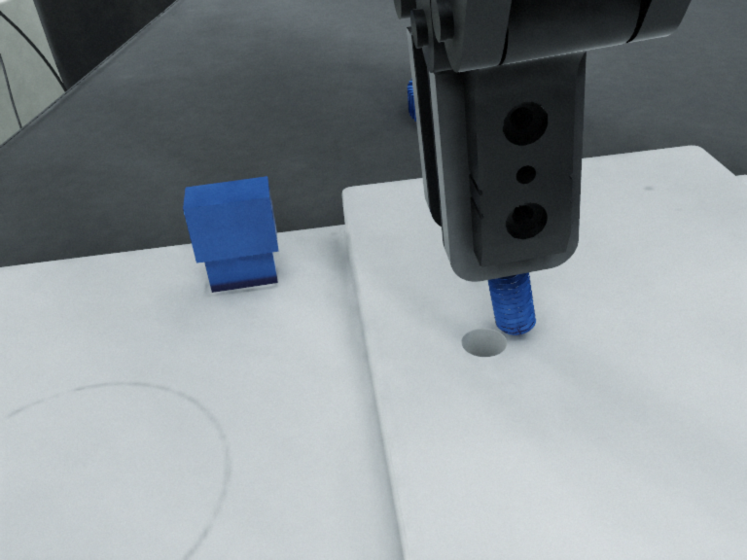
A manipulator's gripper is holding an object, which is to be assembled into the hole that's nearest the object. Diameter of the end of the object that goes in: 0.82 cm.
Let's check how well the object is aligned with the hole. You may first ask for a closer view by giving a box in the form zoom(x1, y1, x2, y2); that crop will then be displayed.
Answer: zoom(420, 210, 620, 410)
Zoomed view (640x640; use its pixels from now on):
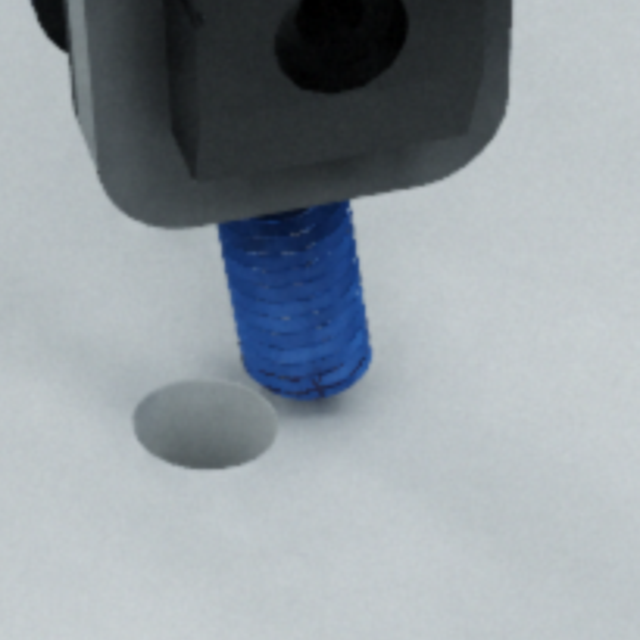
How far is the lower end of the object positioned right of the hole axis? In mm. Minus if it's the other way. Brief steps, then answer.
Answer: Bottom at [307, 358], hole at [205, 421]
Gap along the axis ≈ 1.7 mm
Pushed straight in, it lands at [306, 379]
Its miss has a component of 99.7 px right
Scale that way ≈ 15.98 px/mm
Offset = 99.7 / 15.98 = 6.2 mm
=> 6.2
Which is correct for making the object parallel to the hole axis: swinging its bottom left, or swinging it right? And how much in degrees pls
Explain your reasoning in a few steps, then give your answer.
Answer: Bottom at [307, 358]
10 mm back along its center line: [286, 242]
If it were straight, that would be at [313, 230]
The difference has a component of 26.9 px left
At about 16.64 px/mm, that's 26.9 / 16.64 = 1.6 mm
Its back end leans asin(1.6 / 10) = 9° that way, so its bottom points right
=> left, 9°
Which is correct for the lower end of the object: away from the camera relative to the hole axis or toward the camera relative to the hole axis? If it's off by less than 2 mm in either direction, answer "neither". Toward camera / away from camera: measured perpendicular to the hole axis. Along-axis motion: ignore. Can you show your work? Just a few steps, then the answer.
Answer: Bottom at [307, 358], hole at [205, 421]
Gap along the axis ≈ 1.7 mm
Pushed straight in, it lands at [306, 379]
Its miss has a component of 46.2 px away from the camera
Scale that way ≈ 9.9 px/mm
Offset = 46.2 / 9.9 = 4.7 mm
=> away
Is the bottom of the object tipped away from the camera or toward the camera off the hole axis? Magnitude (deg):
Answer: away, 6°
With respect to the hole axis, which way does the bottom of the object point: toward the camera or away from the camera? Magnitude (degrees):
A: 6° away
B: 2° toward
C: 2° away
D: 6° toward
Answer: A
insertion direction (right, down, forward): [0.07, 0.82, 0.57]
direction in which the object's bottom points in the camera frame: [0.25, 0.75, 0.61]
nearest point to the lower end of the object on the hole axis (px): [205, 400]
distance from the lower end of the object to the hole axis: 7.8 mm
